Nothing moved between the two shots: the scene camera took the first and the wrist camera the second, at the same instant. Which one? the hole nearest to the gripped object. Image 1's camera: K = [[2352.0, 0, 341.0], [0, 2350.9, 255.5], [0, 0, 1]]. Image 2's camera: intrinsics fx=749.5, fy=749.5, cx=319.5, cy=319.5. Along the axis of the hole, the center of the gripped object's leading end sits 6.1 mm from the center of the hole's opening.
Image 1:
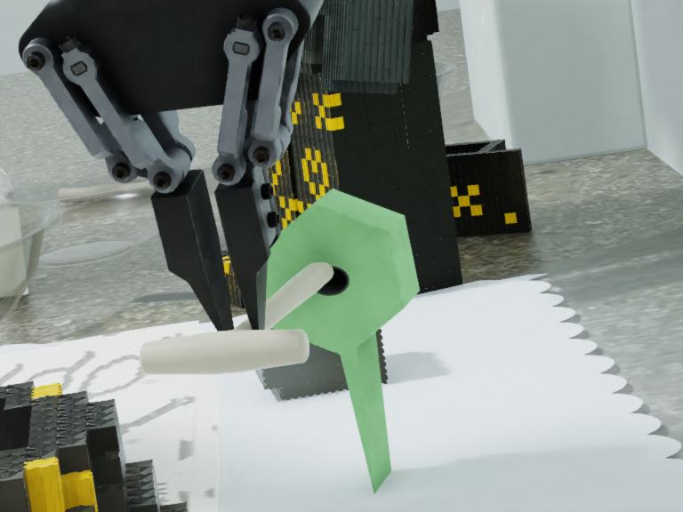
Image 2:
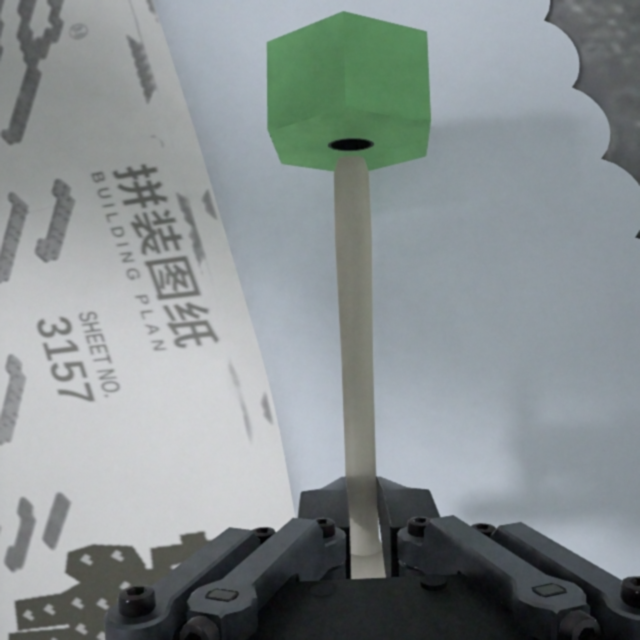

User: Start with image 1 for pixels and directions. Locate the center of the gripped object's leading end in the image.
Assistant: (322, 269)

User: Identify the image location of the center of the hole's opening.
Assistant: (329, 280)

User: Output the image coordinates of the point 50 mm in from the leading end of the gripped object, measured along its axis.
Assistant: (288, 298)

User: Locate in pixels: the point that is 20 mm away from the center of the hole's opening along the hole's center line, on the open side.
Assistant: (316, 292)

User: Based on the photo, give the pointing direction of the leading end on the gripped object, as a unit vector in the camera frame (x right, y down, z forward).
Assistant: [0.23, -0.20, 0.95]

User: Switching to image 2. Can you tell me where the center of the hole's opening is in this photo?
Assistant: (350, 144)

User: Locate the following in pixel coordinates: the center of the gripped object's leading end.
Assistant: (350, 156)

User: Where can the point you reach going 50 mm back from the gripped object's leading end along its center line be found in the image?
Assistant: (355, 307)

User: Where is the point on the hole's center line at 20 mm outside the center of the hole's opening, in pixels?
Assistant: (352, 202)

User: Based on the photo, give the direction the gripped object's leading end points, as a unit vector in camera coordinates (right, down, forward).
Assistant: [-0.02, -0.99, 0.16]

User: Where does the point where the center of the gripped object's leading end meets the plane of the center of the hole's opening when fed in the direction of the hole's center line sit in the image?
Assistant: (350, 138)

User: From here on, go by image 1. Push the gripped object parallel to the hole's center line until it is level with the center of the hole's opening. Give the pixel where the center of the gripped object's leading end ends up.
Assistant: (326, 266)

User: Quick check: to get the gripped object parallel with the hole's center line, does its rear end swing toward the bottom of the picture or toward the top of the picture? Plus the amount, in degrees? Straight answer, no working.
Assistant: down, 1 degree

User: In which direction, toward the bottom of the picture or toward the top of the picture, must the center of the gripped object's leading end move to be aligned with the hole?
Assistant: down

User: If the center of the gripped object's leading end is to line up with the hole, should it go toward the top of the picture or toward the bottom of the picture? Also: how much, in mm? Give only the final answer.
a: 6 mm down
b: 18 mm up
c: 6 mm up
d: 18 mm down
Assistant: a

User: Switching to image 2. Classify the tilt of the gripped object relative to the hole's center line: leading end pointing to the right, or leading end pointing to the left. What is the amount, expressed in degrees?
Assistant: 0 degrees
